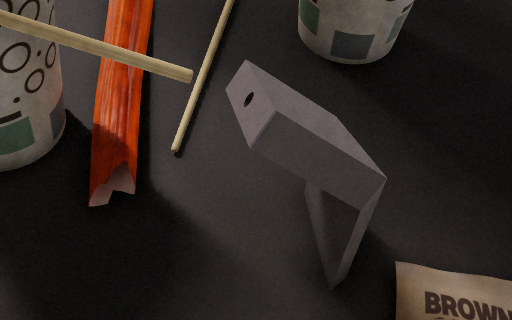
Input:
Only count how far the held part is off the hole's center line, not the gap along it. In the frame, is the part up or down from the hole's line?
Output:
It's down from the line in the frame.
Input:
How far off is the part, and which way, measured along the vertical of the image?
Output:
3.5 mm toward the bottom
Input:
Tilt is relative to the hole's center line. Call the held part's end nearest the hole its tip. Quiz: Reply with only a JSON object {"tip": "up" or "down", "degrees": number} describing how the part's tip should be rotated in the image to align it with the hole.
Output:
{"tip": "down", "degrees": 13}
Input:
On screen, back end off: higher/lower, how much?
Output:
Lower, 13°
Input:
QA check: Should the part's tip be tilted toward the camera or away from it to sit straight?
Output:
The tip should be tilted 6° away from the camera.
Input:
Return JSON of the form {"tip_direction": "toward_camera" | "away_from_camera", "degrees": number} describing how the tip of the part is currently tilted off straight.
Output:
{"tip_direction": "toward_camera", "degrees": 6}
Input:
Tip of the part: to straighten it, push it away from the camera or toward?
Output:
Away
